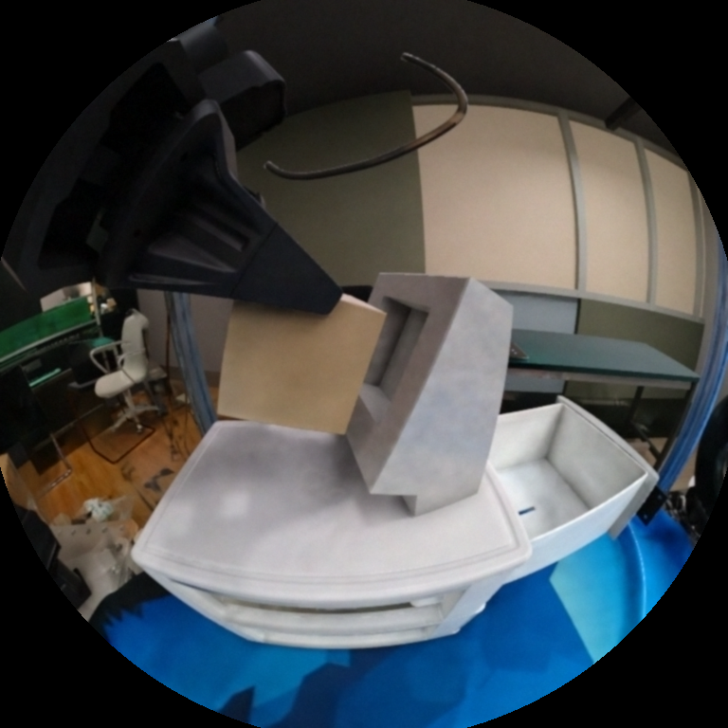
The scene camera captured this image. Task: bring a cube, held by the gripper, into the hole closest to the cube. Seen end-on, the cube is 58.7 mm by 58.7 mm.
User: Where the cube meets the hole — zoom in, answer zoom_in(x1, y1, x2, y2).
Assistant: zoom_in(250, 280, 560, 590)
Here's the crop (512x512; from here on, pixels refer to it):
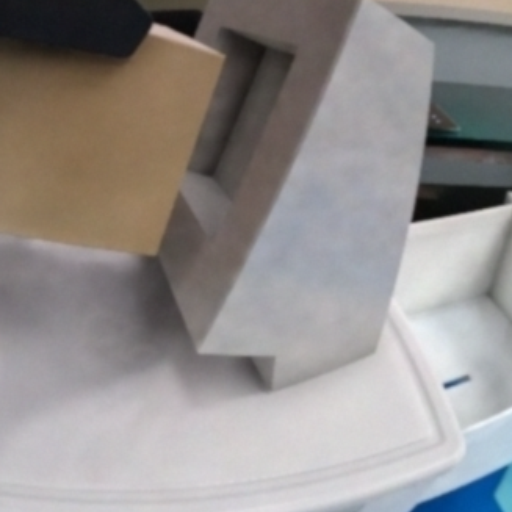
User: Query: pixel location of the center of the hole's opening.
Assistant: (217, 118)
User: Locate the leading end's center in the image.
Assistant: (162, 127)
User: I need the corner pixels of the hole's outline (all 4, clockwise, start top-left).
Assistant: (220, 25), (299, 45), (212, 244), (165, 165)
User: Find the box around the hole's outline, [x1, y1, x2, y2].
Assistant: [165, 25, 299, 244]
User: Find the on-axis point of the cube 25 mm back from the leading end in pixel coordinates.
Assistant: (85, 109)
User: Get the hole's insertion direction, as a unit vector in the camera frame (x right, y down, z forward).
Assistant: [0.89, 0.27, 0.36]
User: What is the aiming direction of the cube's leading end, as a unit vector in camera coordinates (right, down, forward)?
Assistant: [0.91, 0.20, 0.37]
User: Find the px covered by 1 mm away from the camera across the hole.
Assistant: 1.3
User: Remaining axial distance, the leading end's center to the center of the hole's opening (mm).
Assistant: 17 mm
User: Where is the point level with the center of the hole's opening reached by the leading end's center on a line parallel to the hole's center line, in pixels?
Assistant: (208, 141)
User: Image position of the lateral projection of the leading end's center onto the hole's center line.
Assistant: (171, 102)
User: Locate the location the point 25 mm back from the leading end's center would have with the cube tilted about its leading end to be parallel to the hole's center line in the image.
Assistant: (87, 104)
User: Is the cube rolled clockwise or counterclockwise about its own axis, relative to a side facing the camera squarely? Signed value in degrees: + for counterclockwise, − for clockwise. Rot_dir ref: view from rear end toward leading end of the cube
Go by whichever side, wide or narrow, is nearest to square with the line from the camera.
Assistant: -15.6
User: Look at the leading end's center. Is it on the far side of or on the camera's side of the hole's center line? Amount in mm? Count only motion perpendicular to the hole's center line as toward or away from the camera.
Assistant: 2 mm to the far side
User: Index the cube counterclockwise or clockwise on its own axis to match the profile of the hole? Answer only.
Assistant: counterclockwise
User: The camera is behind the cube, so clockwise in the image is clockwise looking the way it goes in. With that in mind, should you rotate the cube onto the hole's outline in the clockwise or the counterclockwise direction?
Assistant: Rotate it in the counterclockwise direction.
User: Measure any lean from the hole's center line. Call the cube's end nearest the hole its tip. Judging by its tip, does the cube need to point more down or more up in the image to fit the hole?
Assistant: down
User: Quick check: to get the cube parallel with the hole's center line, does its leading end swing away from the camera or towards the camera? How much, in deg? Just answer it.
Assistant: 0.7° towards
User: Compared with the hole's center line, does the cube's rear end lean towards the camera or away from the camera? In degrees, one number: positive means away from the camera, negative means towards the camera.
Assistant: -0.7
